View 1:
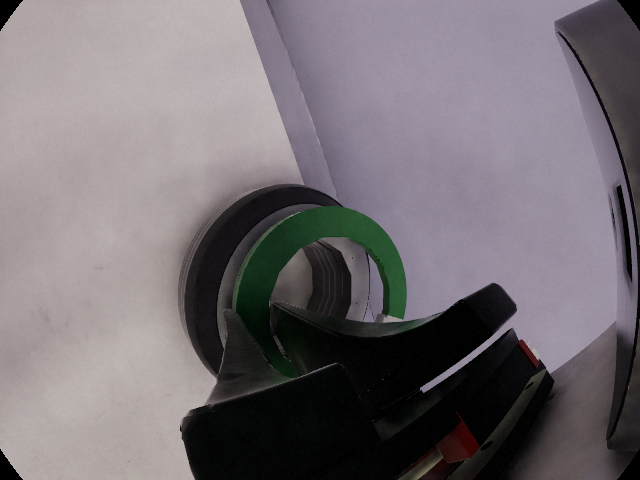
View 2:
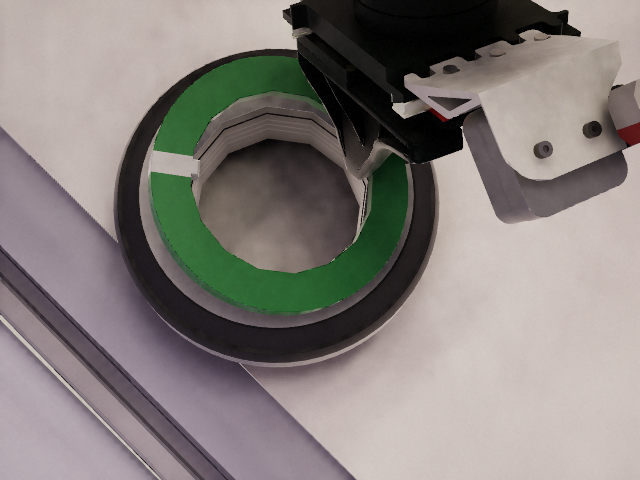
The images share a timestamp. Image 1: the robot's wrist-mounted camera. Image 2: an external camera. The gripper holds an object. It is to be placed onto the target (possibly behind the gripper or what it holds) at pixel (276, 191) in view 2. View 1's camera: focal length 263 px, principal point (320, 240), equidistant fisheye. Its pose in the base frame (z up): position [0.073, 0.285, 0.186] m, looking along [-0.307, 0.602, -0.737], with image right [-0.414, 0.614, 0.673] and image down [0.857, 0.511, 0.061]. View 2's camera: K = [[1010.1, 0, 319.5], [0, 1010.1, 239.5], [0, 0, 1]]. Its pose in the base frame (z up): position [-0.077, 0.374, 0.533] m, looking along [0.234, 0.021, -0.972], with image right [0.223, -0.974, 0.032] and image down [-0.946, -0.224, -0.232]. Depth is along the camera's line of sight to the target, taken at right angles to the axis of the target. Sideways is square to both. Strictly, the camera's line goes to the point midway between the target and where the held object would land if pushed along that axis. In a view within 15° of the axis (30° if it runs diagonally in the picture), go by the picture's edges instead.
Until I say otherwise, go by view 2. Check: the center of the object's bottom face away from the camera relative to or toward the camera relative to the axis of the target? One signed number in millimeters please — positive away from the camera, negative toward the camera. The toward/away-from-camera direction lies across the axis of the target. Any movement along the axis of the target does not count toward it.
-2.8
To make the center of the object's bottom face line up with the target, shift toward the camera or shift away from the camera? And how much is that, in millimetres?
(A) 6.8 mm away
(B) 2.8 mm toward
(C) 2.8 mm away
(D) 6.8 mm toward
C
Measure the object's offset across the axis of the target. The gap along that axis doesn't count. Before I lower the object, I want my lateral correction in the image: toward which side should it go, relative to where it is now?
The left.
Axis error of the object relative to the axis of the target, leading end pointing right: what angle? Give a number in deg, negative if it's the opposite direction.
-14
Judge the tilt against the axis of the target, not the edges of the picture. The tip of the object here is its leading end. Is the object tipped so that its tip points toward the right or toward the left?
Its tip points toward the left.
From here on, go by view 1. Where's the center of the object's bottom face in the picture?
(328, 304)
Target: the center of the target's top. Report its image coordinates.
(310, 302)
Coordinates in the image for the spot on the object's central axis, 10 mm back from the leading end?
(336, 307)
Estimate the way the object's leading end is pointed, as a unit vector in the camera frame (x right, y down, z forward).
[-0.49, 0.03, 0.87]
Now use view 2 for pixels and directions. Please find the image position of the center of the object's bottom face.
(278, 186)
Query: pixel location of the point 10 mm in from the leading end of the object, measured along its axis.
(283, 181)
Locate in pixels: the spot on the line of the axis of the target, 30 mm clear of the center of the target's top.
(276, 173)
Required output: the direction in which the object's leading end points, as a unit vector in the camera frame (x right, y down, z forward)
[-0.28, 0.21, 0.94]
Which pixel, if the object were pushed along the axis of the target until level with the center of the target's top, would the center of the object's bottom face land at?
(278, 197)
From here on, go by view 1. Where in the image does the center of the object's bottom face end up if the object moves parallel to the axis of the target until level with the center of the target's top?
(310, 298)
